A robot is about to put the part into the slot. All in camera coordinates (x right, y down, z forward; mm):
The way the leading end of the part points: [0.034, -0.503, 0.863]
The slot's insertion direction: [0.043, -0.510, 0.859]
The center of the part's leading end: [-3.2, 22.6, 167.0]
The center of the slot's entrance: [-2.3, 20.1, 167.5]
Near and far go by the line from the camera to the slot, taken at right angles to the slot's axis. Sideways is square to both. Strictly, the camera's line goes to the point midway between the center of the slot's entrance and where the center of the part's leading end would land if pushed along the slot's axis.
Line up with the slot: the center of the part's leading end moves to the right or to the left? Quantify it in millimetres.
Right, 0.7 mm
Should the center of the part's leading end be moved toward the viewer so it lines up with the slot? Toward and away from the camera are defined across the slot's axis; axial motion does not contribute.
Yes
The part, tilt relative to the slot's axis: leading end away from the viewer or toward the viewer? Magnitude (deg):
Away, 1 degree
